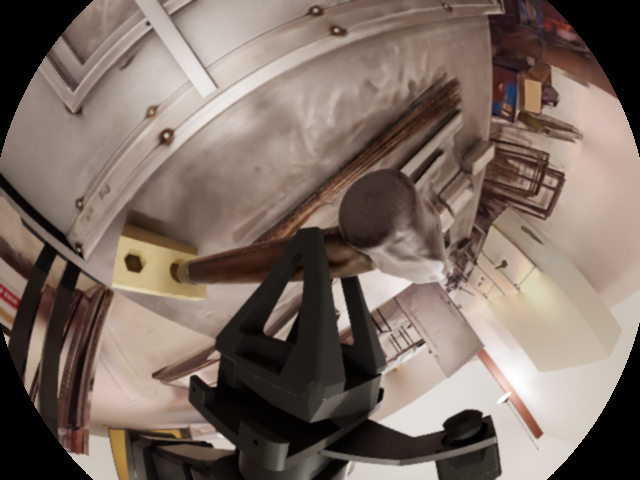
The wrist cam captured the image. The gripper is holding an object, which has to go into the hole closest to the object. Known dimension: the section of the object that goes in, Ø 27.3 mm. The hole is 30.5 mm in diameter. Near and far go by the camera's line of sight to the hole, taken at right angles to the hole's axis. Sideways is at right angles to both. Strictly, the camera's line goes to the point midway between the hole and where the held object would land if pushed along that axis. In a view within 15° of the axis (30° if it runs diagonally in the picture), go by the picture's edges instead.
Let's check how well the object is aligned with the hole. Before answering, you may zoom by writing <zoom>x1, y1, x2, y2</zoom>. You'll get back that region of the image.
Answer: <zoom>140, 210, 240, 310</zoom>
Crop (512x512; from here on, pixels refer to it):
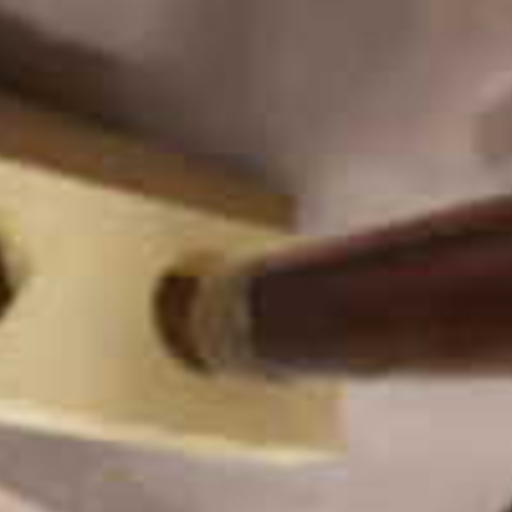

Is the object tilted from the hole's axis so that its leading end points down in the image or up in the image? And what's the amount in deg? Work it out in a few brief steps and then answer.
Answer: Leading end at (239, 323)
50 mm back along its center line: (334, 311)
If it were straight, that would be at (327, 280)
The difference has a component of 31.4 px down in the image
At about 5.13 px/mm, that's 31.4 / 5.13 = 6.1 mm
Its tail end leans asin(6.1 / 50) = 7° that way, so its leading end points up in the image
Answer: up, 7 deg
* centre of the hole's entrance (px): (209, 311)
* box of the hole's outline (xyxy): [152, 249, 264, 374]
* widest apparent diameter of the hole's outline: 126 px
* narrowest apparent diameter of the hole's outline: 109 px
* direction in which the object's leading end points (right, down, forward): [-0.83, 0.16, 0.54]
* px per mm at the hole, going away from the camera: 3.6

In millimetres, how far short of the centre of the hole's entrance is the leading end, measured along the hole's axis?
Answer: Unclear from this far: roughly 3 to 34 mm. A closer look would settle it.
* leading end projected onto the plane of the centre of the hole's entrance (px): (213, 336)
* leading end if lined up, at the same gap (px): (234, 296)
